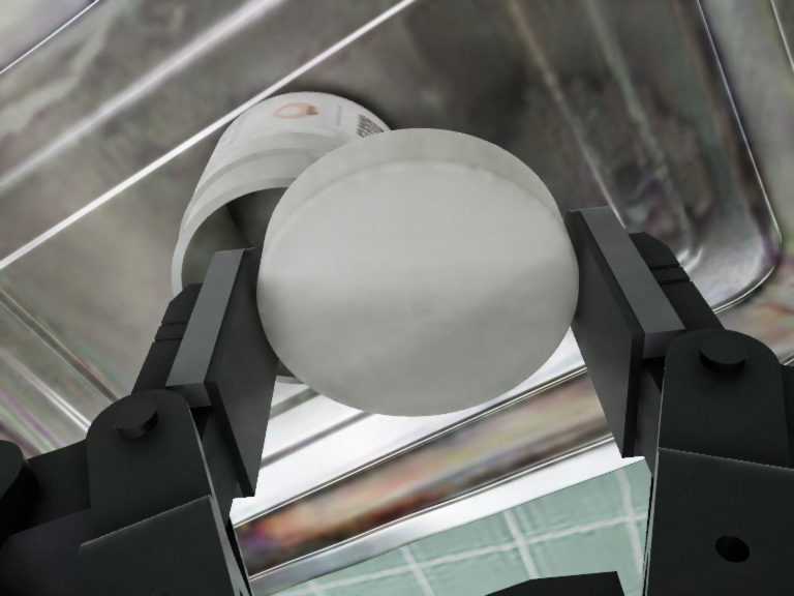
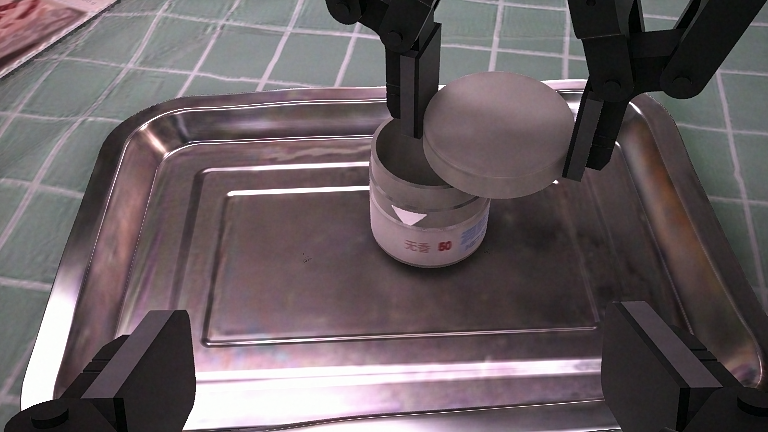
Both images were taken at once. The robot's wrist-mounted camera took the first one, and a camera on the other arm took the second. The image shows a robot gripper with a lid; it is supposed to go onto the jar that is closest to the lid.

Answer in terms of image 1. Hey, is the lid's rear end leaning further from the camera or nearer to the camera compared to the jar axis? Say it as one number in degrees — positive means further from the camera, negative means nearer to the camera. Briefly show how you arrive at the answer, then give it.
Leading end at (415,267)
10 mm back along its center line: (418,302)
If it were straight, that would be at (417,298)
The difference has a component of 3.9 px further from the camera
At about 5.03 px/mm, that's 3.9 / 5.03 = 0.8 mm
Its rear end leans asin(0.8 / 10) = 5° that way, so its leading end points nearer to the camera
So: 5
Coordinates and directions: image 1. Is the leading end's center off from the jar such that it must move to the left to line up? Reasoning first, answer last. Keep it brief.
Leading end at (415,267), jar at (295,290)
Gap along the axis ≈ 4.7 mm
Pushed straight on, it lands at (413,254)
Its miss has a component of 116.1 px to the right
Scale that way ≈ 5.41 px/mm
Offset = 116.1 / 5.41 = 21.5 mm
So: Yes
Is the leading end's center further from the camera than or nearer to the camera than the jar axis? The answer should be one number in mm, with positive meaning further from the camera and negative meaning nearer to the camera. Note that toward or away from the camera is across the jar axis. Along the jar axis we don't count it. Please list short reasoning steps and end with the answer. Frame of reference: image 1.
Image 1: leading end at (415,267), jar at (295,290)
Image 2: leading end at (496,142), jar at (432,145)
Let g be the gap along the axis, d the offset away from image 1's camera, and s the offset to the right in image 1
s ≈ 21.5 mm
In image 1 it looks -7.5 mm out along the axis: 0.55 g + 0.83 d - 0.12 s = -7.5
In image 2 it looks 1.9 mm out along the axis: 0.74 g - 0.59 d - 0.32 s = 1.9
Solving: g = 4.7 mm, d = -9.0 mm
So: -9.0
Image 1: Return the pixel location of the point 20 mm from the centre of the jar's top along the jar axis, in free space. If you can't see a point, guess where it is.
(284,356)
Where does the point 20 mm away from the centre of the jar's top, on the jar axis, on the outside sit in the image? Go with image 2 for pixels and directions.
(434,103)
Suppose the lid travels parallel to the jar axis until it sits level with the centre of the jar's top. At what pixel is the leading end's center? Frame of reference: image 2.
(494,152)
